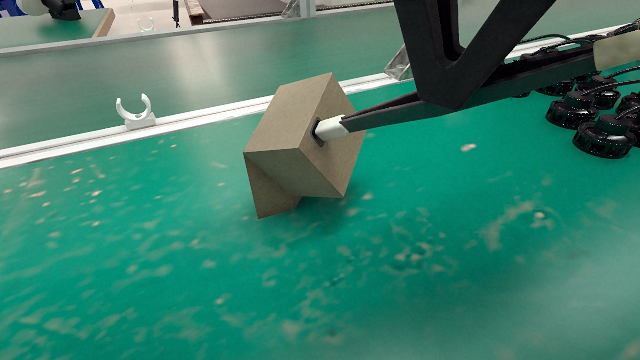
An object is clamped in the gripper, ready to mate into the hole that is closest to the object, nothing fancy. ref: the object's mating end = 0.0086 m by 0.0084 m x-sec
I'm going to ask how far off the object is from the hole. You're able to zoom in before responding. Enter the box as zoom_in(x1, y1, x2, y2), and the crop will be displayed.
zoom_in(290, 80, 390, 180)
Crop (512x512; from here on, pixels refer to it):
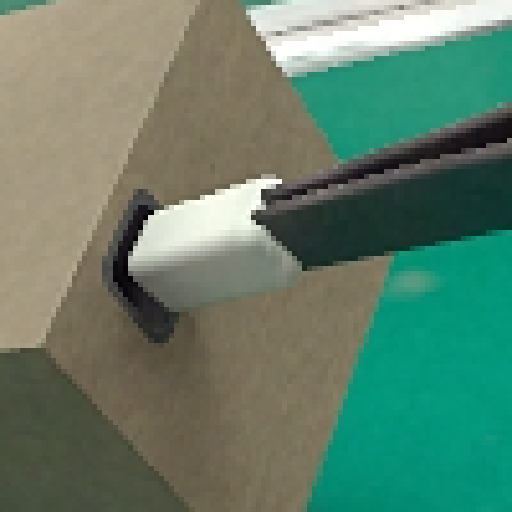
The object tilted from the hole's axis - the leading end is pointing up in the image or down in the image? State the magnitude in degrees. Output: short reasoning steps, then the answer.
Leading end at (159, 264)
30 mm back along its center line: (378, 205)
If it were straight, that would be at (419, 233)
The difference has a component of 32.5 px up in the image
At about 11.28 px/mm, that's 32.5 / 11.28 = 2.9 mm
Its tail end leans asin(2.9 / 30) = 6° that way, so its leading end points down in the image
Answer: Down, 6°
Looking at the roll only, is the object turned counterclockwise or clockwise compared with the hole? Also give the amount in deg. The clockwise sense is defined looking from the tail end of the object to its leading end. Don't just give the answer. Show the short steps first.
Across its leading end, its midline runs from (131, 239) to (186, 289)
Matched to the hole, that would run from (131, 238) to (186, 289)
So it's rolled about 1° counterclockwise
Answer: Counterclockwise, 1°
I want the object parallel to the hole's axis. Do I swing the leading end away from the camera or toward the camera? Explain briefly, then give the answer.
Leading end at (159, 264)
30 mm back along its center line: (378, 205)
If it were straight, that would be at (419, 233)
The difference has a component of 31.2 px toward the camera
At about 5.34 px/mm, that's 31.2 / 5.34 = 5.8 mm
Its tail end leans asin(5.8 / 30) = 11° that way, so its leading end points away from the camera
Answer: Toward
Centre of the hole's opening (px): (151, 267)
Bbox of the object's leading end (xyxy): [115, 207, 200, 321]
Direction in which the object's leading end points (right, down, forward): [-0.64, 0.05, 0.76]
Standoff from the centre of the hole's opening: 0.9 mm
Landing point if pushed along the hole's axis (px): (152, 265)
